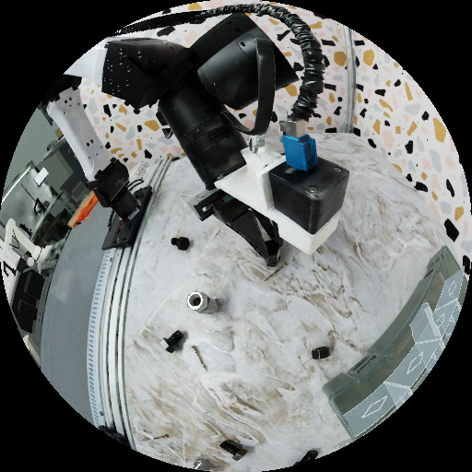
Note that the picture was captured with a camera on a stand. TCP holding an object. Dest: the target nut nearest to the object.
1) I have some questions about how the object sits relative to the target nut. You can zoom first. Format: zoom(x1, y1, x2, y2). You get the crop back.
zoom(230, 200, 330, 300)
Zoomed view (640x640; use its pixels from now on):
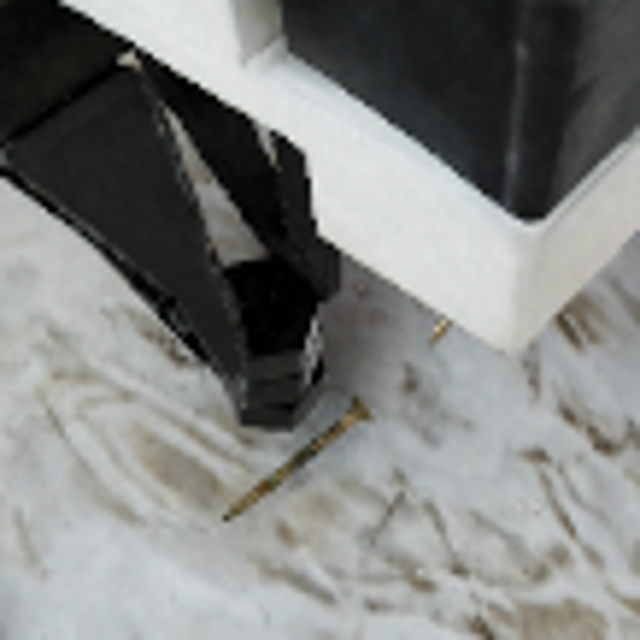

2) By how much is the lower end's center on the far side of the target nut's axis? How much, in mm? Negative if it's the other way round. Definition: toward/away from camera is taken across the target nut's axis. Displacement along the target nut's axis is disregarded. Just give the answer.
-0.6

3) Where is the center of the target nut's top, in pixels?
(264, 335)

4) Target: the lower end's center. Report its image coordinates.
(262, 332)

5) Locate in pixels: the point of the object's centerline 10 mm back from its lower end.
(262, 309)

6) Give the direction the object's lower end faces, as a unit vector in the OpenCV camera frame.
[0.19, 0.51, 0.84]

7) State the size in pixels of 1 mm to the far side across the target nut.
4.3

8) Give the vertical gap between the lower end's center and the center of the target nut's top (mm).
2.5 mm

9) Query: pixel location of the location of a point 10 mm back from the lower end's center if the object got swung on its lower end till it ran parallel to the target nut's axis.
(260, 307)

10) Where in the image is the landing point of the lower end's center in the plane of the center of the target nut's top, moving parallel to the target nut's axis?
(262, 338)

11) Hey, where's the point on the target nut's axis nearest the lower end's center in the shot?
(264, 329)
